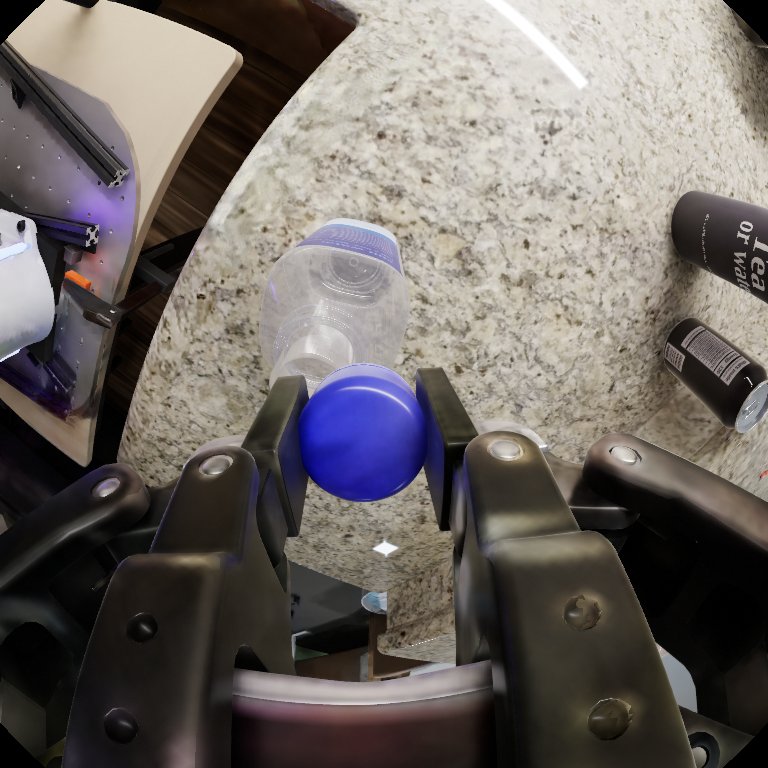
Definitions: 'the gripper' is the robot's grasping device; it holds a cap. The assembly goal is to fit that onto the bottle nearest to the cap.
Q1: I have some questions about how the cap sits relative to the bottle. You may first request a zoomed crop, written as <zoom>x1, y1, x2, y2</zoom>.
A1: <zoom>210, 290, 520, 600</zoom>
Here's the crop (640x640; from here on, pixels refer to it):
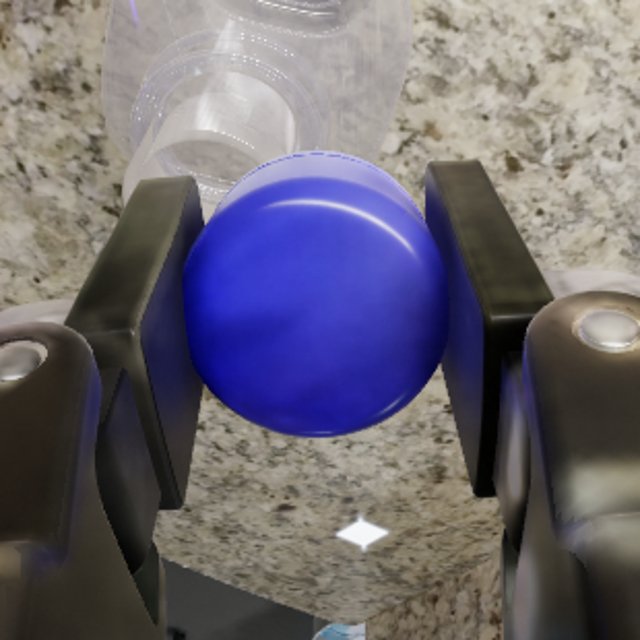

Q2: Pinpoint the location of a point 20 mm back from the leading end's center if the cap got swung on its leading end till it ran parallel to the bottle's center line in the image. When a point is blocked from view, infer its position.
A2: (309, 372)

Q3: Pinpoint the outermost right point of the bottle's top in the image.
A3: (289, 222)

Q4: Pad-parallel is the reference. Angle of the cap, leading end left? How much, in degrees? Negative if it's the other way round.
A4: -1

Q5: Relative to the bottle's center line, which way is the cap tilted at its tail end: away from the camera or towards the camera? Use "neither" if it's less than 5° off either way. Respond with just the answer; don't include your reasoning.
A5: towards

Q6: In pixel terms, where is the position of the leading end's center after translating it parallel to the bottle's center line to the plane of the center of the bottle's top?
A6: (321, 219)

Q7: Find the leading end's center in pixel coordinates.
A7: (317, 263)

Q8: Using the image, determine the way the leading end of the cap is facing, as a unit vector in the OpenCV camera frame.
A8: [-0.04, -0.18, 0.98]

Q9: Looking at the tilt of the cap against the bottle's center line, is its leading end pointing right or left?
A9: right

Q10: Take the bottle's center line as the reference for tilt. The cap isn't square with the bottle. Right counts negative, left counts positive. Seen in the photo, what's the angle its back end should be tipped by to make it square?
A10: -3°

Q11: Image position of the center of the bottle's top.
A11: (204, 205)

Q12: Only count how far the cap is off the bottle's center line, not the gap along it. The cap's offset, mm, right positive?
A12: 17.2 mm

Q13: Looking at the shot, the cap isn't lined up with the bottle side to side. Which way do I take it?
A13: Left

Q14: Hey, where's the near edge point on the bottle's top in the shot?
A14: (216, 130)

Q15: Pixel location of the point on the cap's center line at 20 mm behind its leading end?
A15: (314, 313)

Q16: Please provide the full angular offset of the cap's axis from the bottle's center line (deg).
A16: 23°
